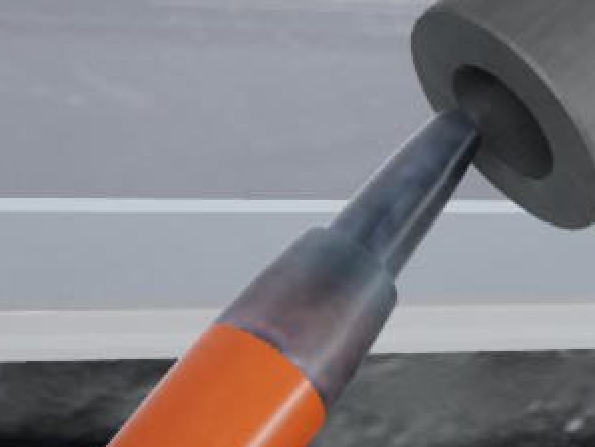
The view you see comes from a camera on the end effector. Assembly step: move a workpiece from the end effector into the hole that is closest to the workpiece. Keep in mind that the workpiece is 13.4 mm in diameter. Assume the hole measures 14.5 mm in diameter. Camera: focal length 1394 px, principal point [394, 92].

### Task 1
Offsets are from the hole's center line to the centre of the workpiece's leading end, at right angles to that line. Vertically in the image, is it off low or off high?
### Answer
High

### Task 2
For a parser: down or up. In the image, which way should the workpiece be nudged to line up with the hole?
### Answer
down

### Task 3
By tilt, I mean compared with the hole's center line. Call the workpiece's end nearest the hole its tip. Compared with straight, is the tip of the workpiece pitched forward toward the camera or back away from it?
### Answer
The tip is pitched back away from the camera.

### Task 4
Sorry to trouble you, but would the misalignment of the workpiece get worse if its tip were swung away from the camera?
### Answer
Yes

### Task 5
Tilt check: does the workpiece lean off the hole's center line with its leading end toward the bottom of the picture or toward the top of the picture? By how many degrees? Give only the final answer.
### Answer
Up, 10°

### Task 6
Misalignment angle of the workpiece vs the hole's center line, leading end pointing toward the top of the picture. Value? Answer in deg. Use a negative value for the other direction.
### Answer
10

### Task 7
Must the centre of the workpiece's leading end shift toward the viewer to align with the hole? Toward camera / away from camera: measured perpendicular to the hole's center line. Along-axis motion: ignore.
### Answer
Yes
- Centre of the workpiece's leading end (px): [469, 115]
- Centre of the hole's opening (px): [501, 123]
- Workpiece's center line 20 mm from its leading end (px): [363, 249]
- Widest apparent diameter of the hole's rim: 142 px
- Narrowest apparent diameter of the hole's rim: 57 px
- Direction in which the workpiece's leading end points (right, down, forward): [0.53, -0.63, 0.57]
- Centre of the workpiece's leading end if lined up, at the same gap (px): [492, 130]
